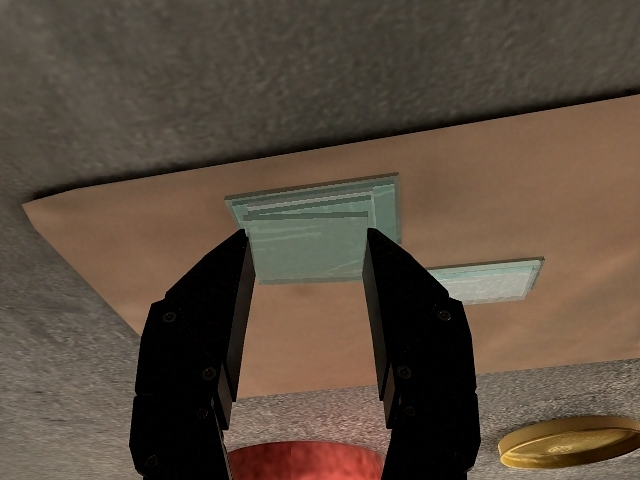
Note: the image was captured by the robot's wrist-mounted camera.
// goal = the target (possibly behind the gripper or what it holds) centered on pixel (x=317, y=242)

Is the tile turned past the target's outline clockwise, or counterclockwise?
clockwise
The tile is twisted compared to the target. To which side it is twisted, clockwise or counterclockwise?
Clockwise
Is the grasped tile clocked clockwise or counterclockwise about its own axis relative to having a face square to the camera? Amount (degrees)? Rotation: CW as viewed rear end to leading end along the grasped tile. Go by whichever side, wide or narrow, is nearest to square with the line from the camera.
3 degrees counterclockwise
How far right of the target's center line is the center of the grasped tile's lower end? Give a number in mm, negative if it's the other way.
-3.9
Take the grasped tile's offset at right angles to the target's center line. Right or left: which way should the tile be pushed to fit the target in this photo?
It should be pushed to the right.
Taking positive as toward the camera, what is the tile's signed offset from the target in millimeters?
+5.0 mm
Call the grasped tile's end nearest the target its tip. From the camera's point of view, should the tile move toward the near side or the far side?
Toward the far side.
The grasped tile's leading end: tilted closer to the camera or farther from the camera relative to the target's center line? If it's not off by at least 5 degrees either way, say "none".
none
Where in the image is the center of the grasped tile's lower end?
(308, 248)
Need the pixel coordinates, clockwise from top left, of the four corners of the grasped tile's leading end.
(243, 215), (367, 211), (362, 276), (259, 279)
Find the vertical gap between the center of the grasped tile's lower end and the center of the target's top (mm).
8.2
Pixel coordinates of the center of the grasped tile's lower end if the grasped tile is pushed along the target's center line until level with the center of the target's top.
(308, 234)
